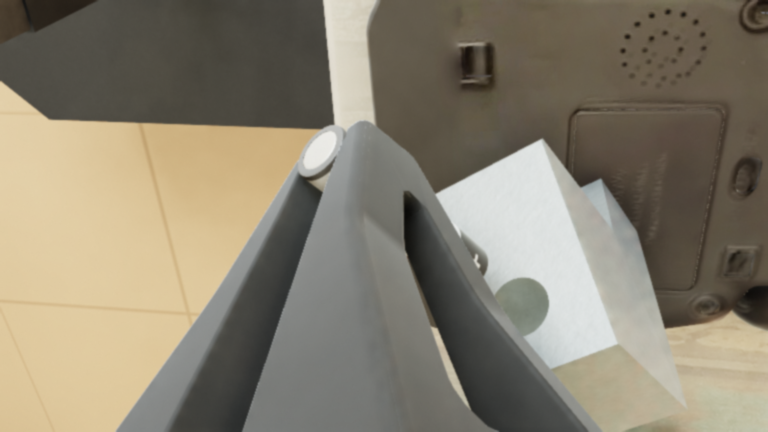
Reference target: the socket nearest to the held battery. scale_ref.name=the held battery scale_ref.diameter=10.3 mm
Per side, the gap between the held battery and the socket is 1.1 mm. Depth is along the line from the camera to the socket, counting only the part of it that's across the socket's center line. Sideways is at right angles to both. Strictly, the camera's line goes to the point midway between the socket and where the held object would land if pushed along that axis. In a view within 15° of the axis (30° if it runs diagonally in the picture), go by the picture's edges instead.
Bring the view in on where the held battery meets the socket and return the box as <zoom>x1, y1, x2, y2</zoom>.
<zoom>390, 180, 590, 380</zoom>
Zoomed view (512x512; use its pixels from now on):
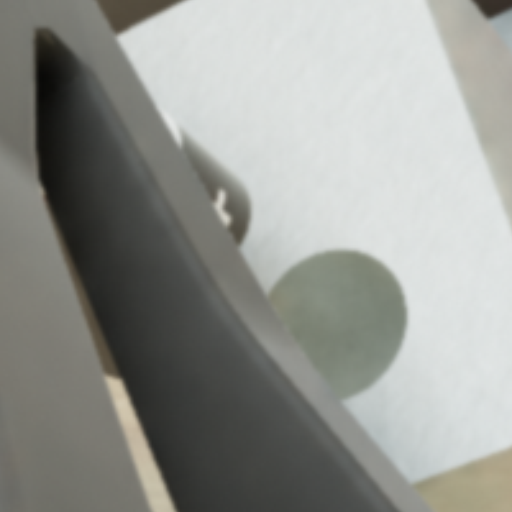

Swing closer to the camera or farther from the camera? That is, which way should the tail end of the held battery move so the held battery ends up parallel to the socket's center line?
Closer

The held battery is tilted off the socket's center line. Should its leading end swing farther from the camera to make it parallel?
Yes

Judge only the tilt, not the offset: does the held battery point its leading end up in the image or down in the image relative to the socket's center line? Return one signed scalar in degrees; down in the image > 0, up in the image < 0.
0

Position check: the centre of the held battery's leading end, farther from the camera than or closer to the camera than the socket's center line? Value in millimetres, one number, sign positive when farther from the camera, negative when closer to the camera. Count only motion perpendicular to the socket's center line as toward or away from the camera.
8.8
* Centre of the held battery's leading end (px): [207, 235]
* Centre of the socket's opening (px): [330, 324]
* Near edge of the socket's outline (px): [387, 370]
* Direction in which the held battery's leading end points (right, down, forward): [0.63, 0.50, 0.60]
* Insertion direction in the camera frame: [0.56, 0.43, 0.71]
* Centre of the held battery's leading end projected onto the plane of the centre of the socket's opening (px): [251, 271]
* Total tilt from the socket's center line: 8 degrees
